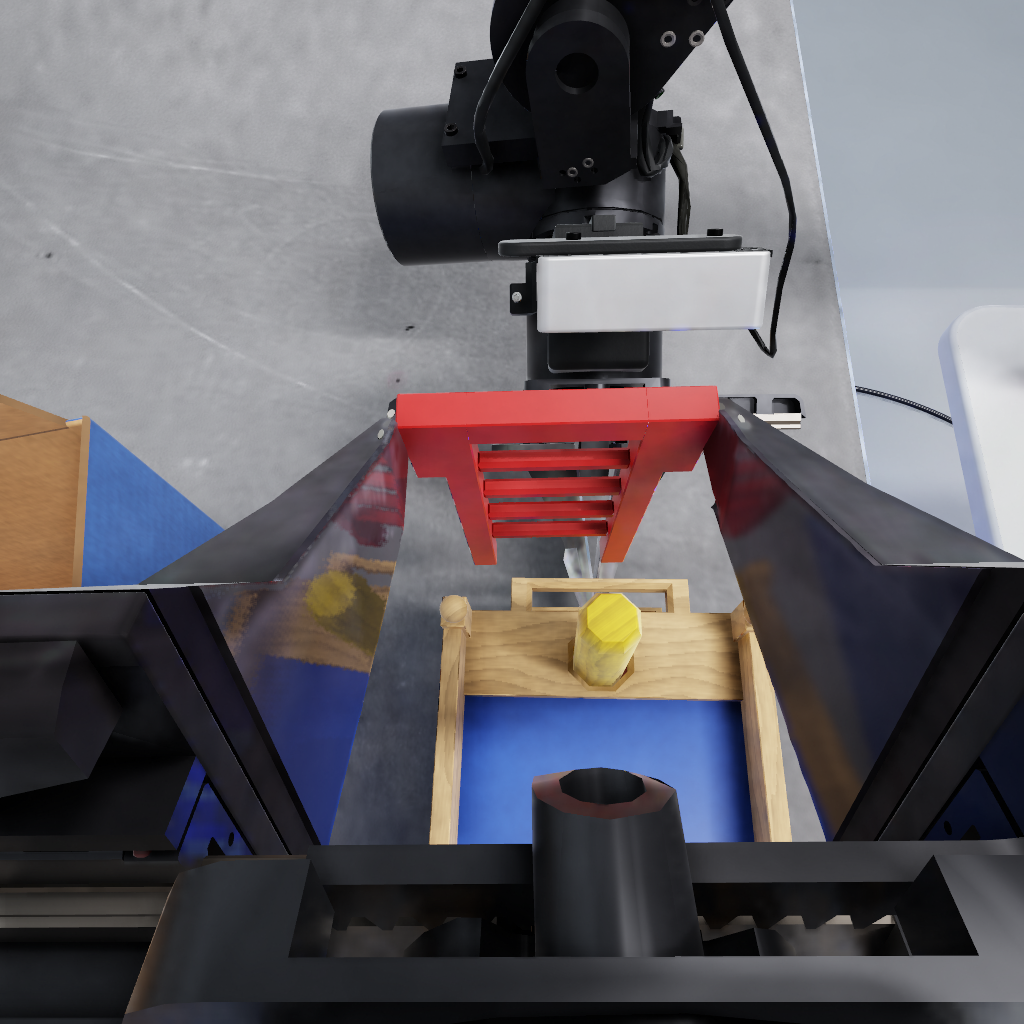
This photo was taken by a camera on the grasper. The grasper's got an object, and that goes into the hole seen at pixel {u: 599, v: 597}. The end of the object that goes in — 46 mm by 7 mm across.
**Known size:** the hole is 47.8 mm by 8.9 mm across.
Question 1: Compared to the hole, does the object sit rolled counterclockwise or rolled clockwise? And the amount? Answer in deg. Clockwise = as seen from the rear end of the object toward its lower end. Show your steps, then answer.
Across its lower end, its midline runs from (479, 558) to (617, 555)
Matched to the hole, that would run from (479, 556) to (617, 557)
So it's rolled about 2° counterclockwise
Answer: Counterclockwise, 2°

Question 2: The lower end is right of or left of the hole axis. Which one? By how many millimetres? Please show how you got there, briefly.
Lower end at (547, 557), hole at (599, 597)
Gap along the axis ≈ 27.4 mm
Pushed straight in, it lands at (548, 582)
Its miss has a component of 51.6 px left
Scale that way ≈ 2.86 px/mm
Offset = 51.6 / 2.86 = 18.0 mm
Answer: Left, 18.0 mm

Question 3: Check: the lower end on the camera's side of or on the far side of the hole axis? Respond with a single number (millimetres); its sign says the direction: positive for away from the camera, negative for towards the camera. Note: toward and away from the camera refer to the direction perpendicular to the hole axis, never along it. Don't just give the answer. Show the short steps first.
Lower end at (547, 557), hole at (599, 597)
Gap along the axis ≈ 27.4 mm
Pushed straight in, it lands at (548, 582)
Its miss has a component of 10.1 px away from the camera
Scale that way ≈ 2.74 px/mm
Offset = 10.1 / 2.74 = 3.7 mm
Answer: 3.7

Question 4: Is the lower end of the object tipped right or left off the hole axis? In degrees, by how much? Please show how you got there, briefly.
Lower end at (547, 557)
50 mm back along its center line: (551, 503)
If it were straight, that would be at (545, 491)
The difference has a component of 6.3 px right
At about 4.0 px/mm, that's 6.3 / 4.0 = 1.6 mm
Its rear end leans asin(1.6 / 50) = 2° that way, so its lower end points left
Answer: Left, 2°
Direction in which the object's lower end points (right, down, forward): [0.03, 0.33, 0.94]
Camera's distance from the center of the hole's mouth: 24.5 cm
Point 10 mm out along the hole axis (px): (601, 589)
